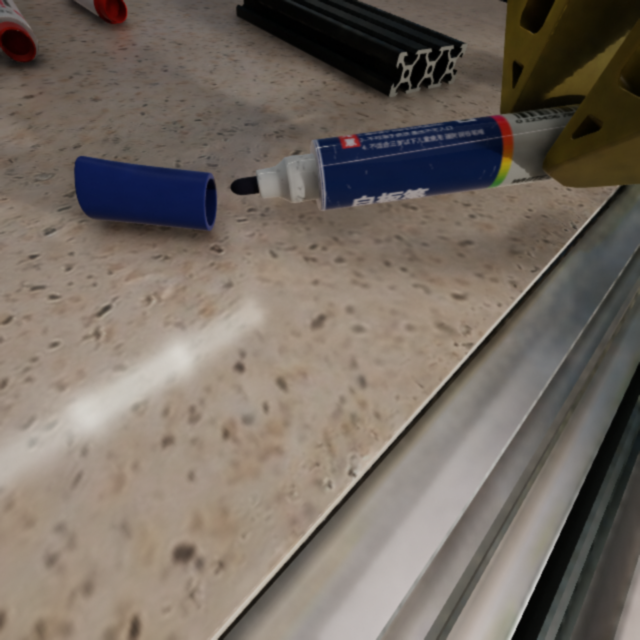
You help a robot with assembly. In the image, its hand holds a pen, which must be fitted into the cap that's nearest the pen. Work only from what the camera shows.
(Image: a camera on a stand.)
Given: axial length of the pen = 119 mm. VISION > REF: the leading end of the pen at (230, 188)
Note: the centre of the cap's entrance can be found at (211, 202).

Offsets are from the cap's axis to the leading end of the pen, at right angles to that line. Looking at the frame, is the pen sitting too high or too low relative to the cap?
Too high

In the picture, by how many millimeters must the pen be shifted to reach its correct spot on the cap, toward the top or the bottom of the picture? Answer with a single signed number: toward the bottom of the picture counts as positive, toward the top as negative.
+4 mm

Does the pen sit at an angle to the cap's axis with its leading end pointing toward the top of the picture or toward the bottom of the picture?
Down

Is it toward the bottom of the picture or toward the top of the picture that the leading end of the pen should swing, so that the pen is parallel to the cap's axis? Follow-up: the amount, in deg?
Up, 13 degrees
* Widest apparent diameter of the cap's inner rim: 47 px
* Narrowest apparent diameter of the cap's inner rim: 10 px
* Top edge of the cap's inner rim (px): (211, 178)
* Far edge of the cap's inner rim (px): (216, 202)
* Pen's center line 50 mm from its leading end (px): (407, 164)
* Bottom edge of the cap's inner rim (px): (210, 225)
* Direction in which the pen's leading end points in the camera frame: [-0.99, 0.16, -0.07]
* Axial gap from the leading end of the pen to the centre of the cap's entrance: 5 mm
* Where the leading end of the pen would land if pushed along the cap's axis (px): (210, 186)
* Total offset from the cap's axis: 4 mm
